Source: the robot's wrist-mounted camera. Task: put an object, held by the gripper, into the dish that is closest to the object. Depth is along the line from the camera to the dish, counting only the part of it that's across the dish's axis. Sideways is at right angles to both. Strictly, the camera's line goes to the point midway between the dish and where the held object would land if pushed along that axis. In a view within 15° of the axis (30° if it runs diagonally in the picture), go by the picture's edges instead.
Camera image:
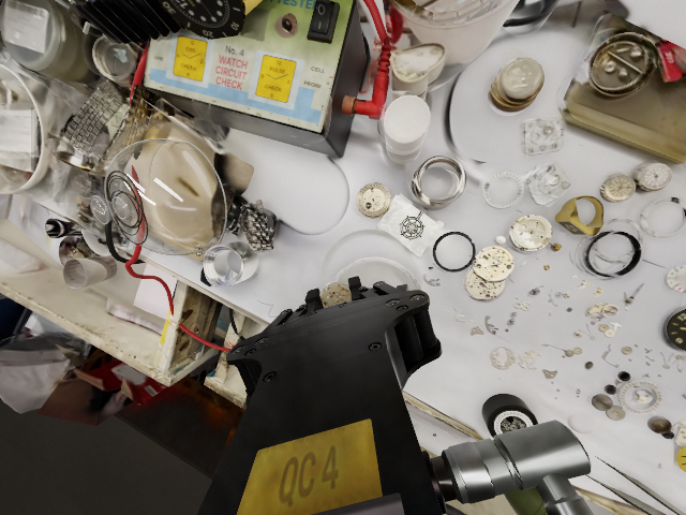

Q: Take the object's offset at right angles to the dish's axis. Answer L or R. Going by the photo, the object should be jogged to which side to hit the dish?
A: R
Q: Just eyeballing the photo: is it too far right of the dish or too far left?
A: It's too far left.
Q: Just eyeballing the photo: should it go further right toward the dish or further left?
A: It should go further right.
